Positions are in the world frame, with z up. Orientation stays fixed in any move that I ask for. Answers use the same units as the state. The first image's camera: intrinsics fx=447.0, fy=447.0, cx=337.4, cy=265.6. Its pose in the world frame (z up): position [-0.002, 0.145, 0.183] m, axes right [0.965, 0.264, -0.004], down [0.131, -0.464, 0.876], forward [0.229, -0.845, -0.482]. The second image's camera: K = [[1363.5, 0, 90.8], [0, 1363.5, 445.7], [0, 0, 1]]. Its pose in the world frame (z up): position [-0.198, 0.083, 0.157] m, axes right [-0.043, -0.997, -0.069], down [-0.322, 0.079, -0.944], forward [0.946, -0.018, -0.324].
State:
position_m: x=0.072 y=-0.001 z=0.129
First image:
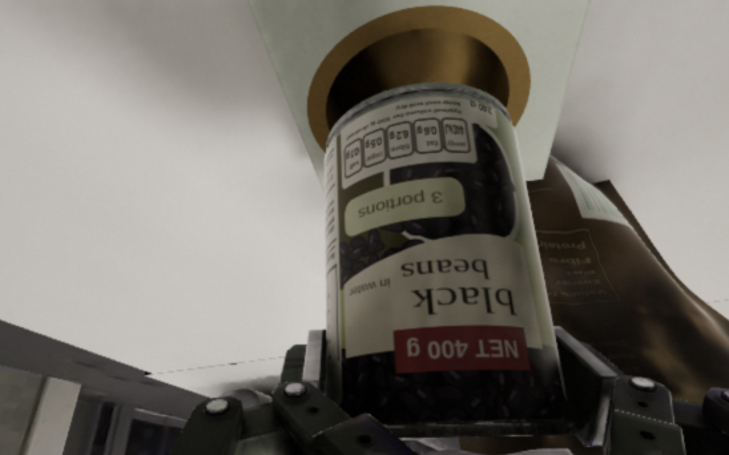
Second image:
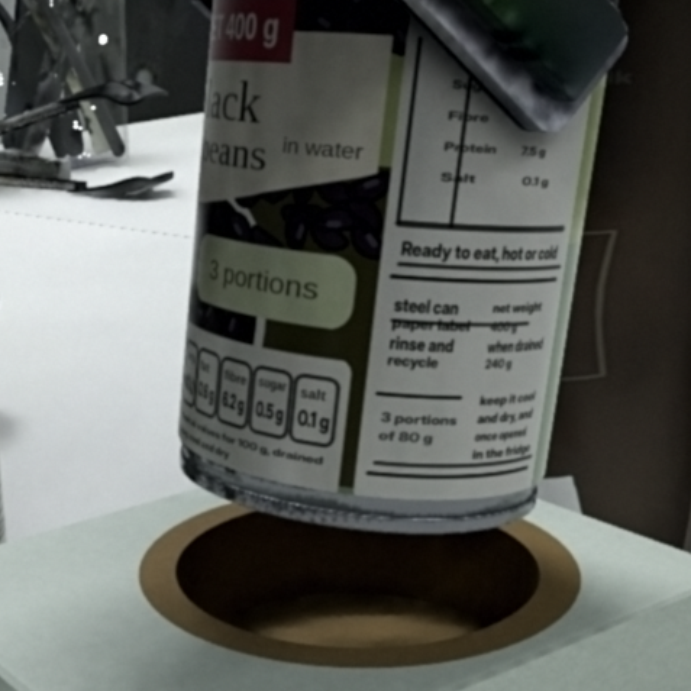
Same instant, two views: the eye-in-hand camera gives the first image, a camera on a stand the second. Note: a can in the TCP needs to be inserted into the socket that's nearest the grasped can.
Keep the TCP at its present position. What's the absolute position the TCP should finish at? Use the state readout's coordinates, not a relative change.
x=0.072 y=-0.001 z=0.129
